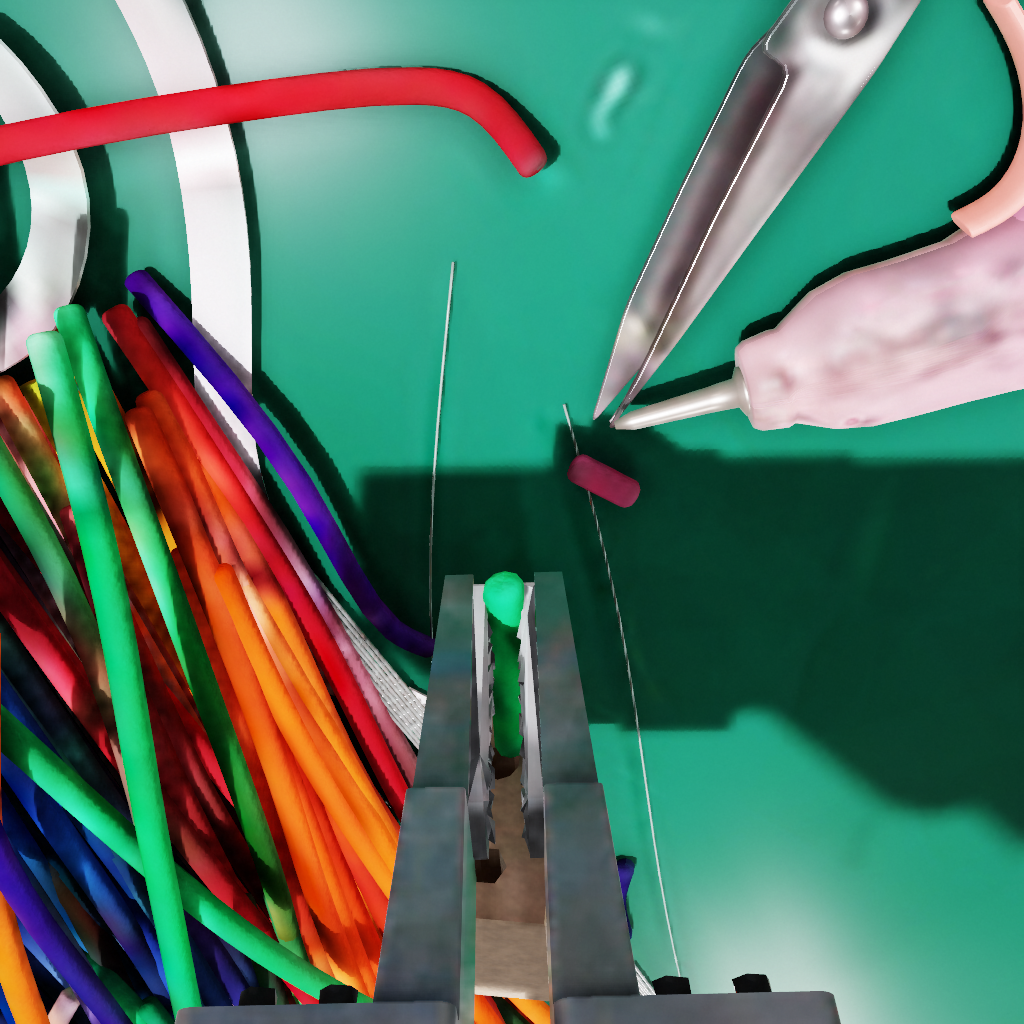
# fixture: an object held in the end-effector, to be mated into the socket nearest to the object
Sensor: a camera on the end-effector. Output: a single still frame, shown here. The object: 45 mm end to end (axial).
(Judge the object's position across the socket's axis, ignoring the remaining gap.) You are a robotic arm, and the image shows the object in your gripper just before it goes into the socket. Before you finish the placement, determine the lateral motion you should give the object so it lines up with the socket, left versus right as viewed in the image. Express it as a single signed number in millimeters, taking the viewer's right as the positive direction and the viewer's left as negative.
-2.5 mm

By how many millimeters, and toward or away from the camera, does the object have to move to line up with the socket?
2.2 mm toward the camera.
